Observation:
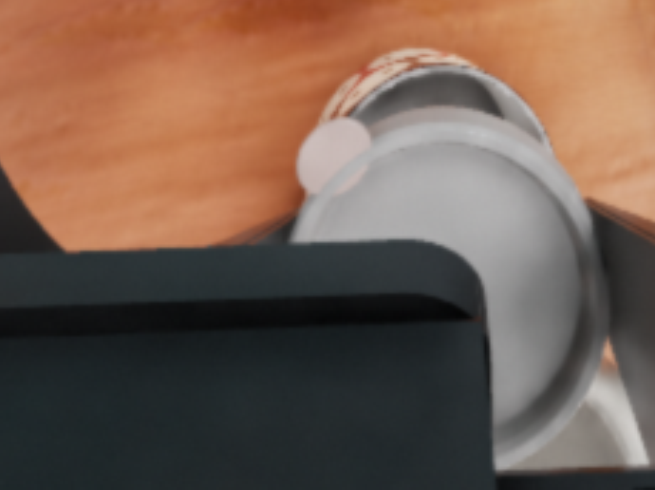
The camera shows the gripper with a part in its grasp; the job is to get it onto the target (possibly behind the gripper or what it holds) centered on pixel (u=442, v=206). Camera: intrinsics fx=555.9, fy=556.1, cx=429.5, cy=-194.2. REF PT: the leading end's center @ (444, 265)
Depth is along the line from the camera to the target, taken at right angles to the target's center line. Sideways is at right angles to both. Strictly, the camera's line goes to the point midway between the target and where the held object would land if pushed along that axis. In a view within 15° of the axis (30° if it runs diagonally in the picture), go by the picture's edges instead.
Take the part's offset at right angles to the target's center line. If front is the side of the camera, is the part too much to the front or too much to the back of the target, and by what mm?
Too much to the back, 4.6 mm.

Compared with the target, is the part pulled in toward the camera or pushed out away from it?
Pushed out

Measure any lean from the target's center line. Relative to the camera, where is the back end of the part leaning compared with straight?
Away from the camera

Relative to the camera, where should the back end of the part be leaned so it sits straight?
Toward the camera

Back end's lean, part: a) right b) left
b

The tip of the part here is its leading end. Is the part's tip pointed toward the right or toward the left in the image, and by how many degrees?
Toward the right, 18°

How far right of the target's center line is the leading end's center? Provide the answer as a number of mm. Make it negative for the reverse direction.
-5.9

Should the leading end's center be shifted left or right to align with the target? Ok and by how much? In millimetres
Right, 5.9 mm
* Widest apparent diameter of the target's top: 309 px
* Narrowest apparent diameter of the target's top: 250 px
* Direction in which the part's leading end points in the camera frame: [0.01, 0.09, 1.00]
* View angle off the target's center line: 24°
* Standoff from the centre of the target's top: 11.0 mm
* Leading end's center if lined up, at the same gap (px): (454, 226)
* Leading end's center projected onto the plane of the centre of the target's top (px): (432, 242)
